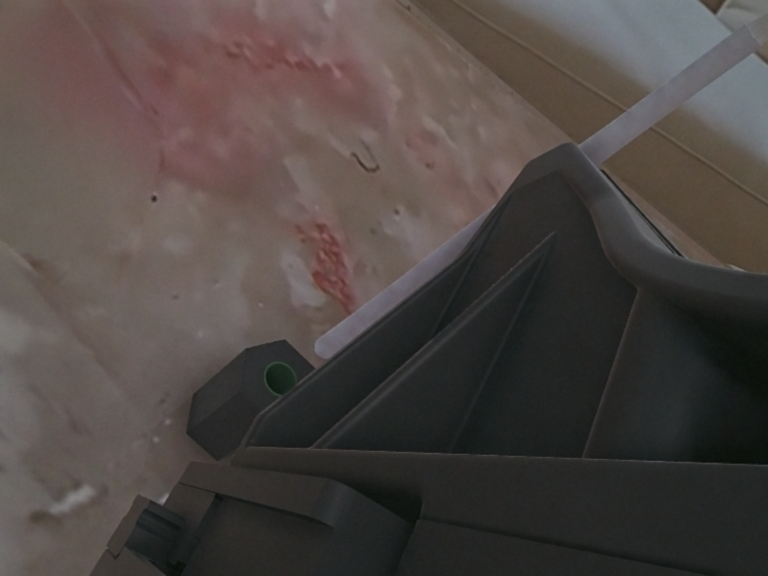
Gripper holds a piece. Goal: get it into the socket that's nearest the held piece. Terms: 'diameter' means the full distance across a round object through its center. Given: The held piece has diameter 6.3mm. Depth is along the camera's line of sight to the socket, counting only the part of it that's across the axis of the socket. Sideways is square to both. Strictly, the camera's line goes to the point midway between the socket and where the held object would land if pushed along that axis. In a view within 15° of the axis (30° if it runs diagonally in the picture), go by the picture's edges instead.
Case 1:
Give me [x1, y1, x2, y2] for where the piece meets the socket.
[190, 270, 410, 490]
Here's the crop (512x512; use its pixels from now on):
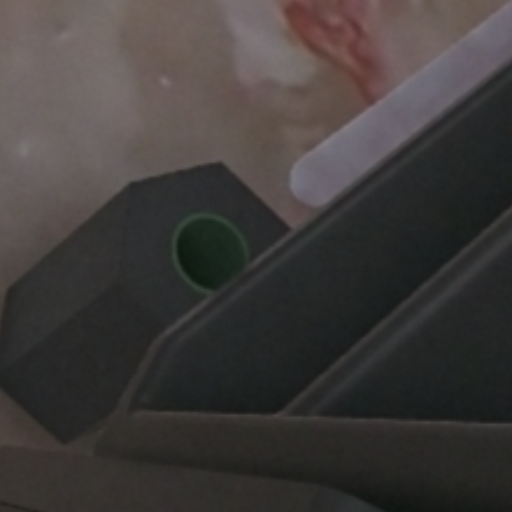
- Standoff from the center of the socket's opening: 31 mm
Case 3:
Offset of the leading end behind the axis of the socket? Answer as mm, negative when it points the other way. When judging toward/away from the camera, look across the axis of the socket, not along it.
-5
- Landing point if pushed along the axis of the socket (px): (185, 275)
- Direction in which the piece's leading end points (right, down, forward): [-0.59, 0.44, 0.68]
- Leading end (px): (302, 189)
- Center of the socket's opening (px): (211, 253)
